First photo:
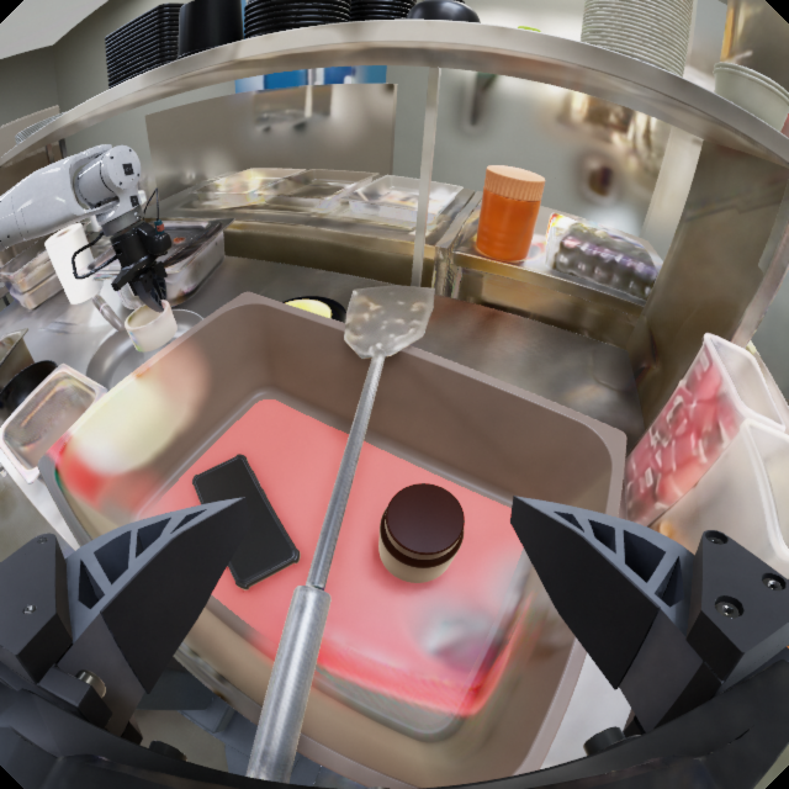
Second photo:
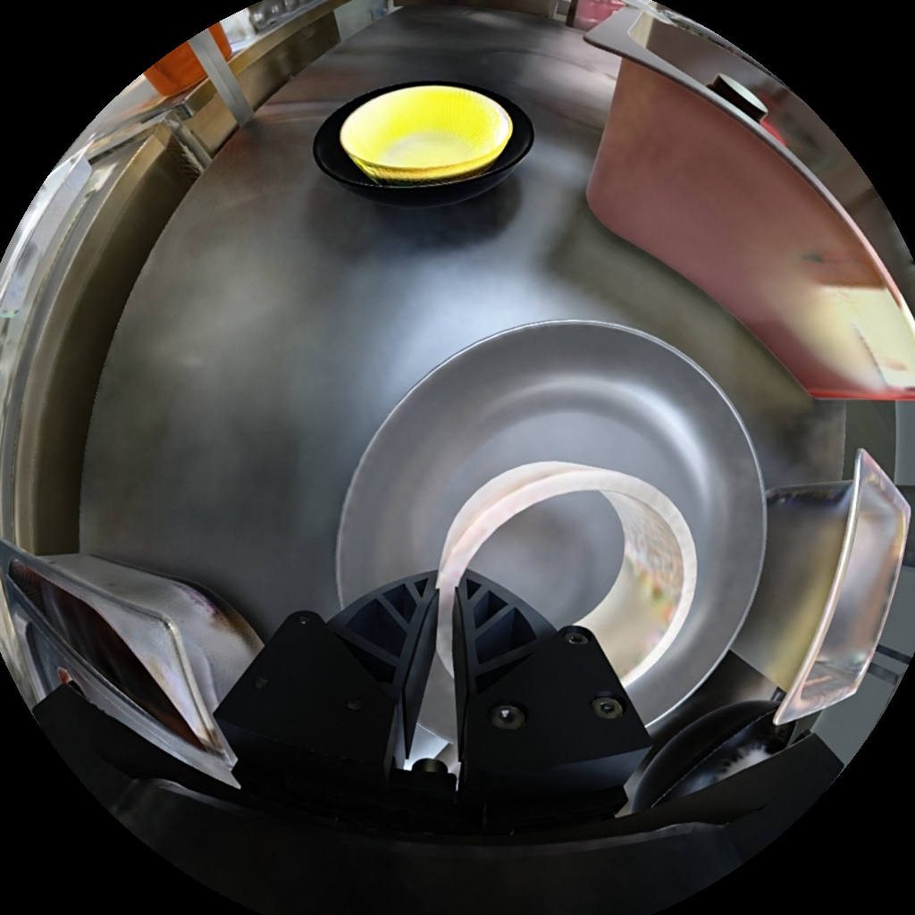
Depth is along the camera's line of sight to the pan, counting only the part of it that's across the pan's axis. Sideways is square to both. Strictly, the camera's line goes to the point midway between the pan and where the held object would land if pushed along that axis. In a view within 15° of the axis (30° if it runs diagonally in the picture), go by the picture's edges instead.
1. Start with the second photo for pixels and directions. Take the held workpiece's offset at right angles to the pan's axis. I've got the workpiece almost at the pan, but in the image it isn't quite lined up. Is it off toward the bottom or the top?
top
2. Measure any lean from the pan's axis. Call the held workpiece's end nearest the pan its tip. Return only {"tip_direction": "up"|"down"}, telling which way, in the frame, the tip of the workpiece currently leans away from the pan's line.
{"tip_direction": "up"}
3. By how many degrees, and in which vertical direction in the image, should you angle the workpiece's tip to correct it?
3° down
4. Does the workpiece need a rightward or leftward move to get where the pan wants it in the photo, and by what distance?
Rightward, 30 mm
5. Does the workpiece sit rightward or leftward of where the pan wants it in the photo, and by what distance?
Leftward, 30 mm
